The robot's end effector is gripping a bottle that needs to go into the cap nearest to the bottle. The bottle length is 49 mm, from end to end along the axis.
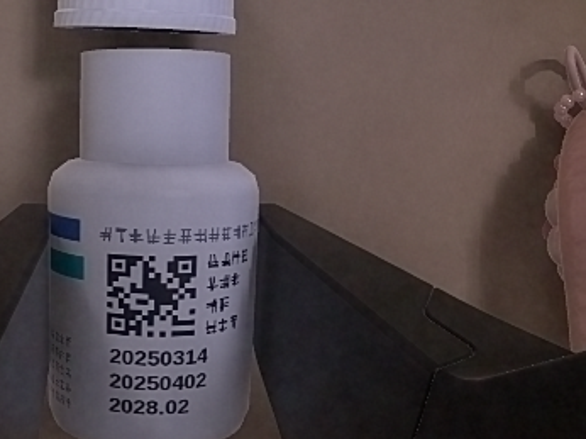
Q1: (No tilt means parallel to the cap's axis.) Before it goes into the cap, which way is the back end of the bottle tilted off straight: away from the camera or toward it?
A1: The back end is tilted 4° toward the camera.

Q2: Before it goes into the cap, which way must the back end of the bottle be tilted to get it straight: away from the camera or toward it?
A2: The back end must be tilted 4° away from the camera.

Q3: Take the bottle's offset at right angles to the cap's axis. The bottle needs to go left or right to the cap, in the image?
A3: Left

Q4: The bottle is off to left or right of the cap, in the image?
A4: Right

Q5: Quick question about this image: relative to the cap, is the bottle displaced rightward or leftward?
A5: It's displaced rightward.

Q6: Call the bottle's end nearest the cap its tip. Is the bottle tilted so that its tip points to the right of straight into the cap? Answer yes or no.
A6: no
